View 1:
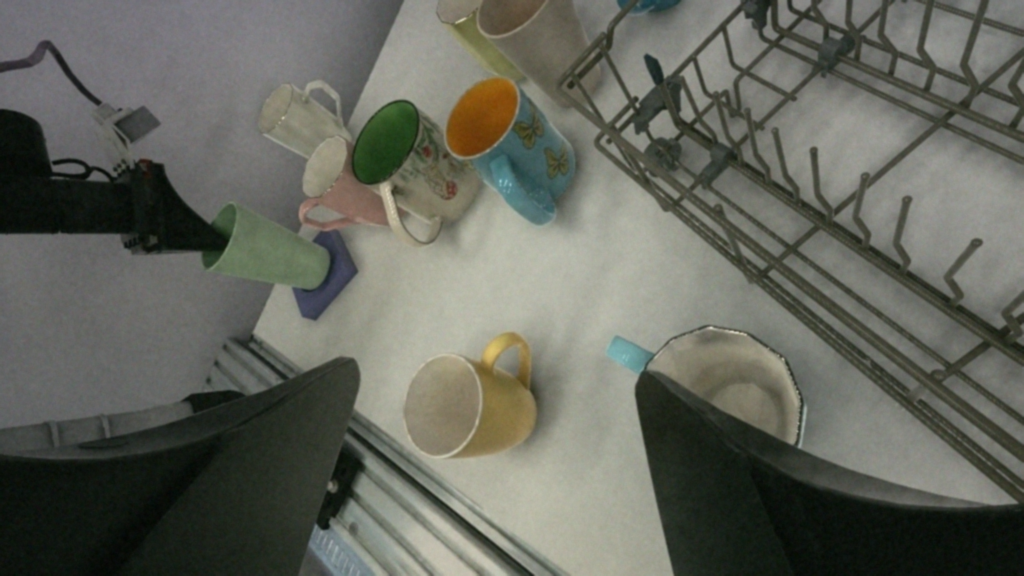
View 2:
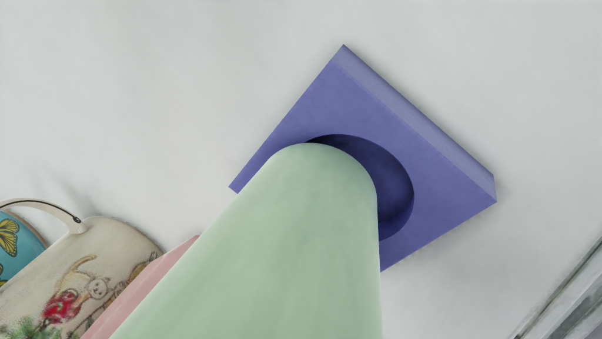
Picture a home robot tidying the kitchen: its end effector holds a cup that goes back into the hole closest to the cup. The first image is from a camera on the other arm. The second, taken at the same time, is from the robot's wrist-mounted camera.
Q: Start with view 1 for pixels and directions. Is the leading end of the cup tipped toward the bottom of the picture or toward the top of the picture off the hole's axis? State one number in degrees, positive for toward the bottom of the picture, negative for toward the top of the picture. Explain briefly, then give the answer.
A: Leading end at (317, 269)
50 mm back along its center line: (283, 257)
If it were straight, that would be at (284, 256)
The difference has a component of 0.7 px toward the bottom of the picture
At about 0.77 px/mm, that's 0.7 / 0.77 = 0.9 mm
Its tail end leans asin(0.9 / 50) = 1° that way, so its leading end points toward the top of the picture
Answer: -1
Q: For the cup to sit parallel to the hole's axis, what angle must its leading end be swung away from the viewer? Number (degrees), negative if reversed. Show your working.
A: If it were straight, the cup would be seen about 59° from end-on
It's seen about 63° from end-on
Its tail end leans 63 - 59 = 4° away from the viewer, so its leading end points toward the viewer
Answer: +4
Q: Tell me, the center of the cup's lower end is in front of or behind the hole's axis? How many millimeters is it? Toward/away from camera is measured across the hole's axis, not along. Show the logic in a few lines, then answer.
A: View 1: leading end at (317, 269), hole at (314, 269)
View 2: leading end at (317, 193), hole at (344, 193)
Let g be the gap along the axis, d the offset away from view 1's camera, and s the offset downward in view 1
s ≈ -2.1 mm
In view 1 it looks -4.4 mm out along the axis: 0.86 g + 0.51 d = -4.4
In view 2 it looks -13.3 mm across the axis (right is positive): 0.99 d - 0.13 s = -13.3
Solving: g = 3.0 mm, d = -13.7 mm
Answer: 13.7 mm in front
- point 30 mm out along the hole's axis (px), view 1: (294, 262)
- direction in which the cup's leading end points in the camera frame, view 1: [0.59, 0.28, 0.75]
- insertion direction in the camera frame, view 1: [0.54, 0.29, 0.79]
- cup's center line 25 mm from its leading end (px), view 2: (305, 224)
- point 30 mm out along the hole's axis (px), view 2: (330, 232)
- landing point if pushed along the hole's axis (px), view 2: (318, 189)
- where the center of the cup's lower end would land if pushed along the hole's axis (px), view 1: (319, 269)
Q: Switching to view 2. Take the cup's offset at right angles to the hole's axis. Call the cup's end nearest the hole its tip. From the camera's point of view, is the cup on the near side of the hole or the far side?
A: The far side.
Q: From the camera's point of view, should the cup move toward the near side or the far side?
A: Toward the near side.
